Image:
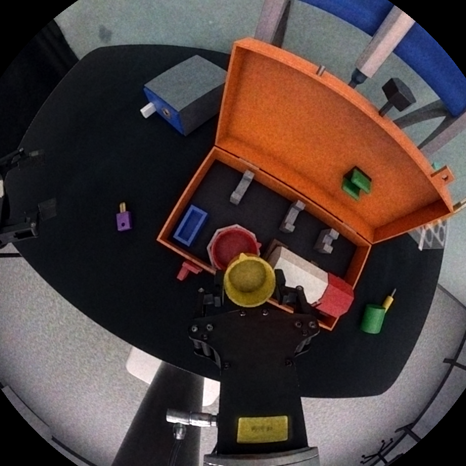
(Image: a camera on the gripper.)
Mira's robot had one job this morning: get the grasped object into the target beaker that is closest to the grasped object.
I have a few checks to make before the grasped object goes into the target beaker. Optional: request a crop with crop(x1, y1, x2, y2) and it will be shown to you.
crop(190, 180, 340, 330)
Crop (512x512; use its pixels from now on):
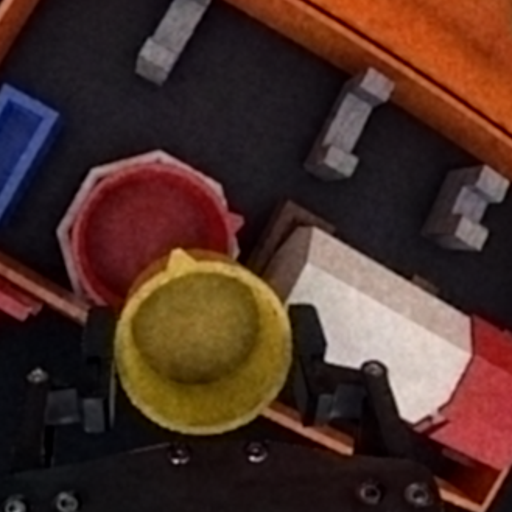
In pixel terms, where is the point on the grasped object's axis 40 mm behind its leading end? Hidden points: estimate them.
(203,347)
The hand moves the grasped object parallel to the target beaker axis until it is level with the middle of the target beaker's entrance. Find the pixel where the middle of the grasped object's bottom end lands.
(191,317)
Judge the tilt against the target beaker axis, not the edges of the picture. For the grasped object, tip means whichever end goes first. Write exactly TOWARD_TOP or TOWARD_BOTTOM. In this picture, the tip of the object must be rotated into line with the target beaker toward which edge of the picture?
TOWARD_BOTTOM
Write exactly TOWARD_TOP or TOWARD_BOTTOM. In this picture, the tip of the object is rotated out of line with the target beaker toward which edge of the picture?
TOWARD_TOP
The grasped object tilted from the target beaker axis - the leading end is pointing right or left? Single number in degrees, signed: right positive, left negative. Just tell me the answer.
4
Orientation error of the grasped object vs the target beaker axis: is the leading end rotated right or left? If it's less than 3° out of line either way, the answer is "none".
right
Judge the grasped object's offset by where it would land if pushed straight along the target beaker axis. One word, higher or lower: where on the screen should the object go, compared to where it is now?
higher
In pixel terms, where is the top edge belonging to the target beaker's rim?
(153,168)
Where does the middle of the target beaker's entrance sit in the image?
(153,243)
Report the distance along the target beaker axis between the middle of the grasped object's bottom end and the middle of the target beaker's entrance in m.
Unclear from nearly end-on: probably 0.000 to 0.016 m. A side view would settle it.
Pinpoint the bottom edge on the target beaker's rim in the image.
(153,318)
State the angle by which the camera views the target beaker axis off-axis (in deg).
4°
